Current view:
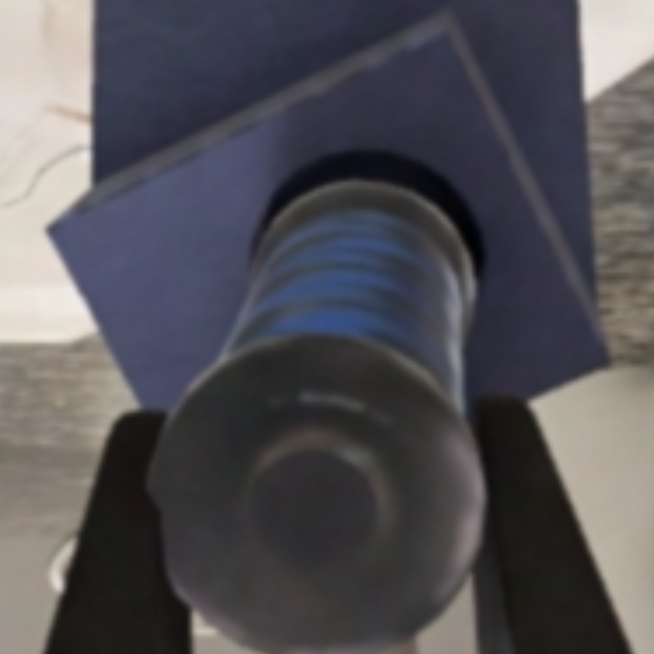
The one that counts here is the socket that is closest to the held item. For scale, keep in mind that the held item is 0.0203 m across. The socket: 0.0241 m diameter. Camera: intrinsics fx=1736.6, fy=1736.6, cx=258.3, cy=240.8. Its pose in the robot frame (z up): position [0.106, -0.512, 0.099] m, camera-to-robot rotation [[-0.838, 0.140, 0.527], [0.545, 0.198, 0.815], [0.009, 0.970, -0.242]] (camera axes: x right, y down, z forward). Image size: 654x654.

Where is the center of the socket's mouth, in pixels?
[366, 265]

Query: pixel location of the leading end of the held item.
[362, 288]

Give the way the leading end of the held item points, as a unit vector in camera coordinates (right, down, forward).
[0.11, -0.20, 0.97]

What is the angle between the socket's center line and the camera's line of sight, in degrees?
14 degrees

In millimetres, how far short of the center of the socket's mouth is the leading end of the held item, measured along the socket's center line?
Can't tell exactly from nearly end-on: roughly 11 to 30 mm. A side view would help.

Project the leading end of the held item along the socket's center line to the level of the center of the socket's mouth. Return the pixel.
[373, 246]

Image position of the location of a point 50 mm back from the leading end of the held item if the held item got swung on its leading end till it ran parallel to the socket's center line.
[311, 481]

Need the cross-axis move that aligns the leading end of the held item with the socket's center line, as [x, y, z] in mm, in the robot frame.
[1.1, 0.5, 1.8]

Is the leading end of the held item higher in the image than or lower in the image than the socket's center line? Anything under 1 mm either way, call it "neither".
Higher

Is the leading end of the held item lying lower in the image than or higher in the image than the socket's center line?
Higher

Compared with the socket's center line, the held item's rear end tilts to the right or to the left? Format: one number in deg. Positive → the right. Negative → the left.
1

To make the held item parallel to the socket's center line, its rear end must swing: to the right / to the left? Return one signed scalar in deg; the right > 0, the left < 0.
-1

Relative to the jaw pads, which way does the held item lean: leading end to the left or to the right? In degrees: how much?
Right, 5 degrees

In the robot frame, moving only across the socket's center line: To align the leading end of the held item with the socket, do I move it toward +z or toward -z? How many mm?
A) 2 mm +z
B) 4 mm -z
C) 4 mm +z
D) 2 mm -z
A

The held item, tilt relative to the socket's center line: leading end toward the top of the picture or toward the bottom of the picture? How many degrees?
Down, 1 degree

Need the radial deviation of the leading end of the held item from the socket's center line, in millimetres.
2 mm
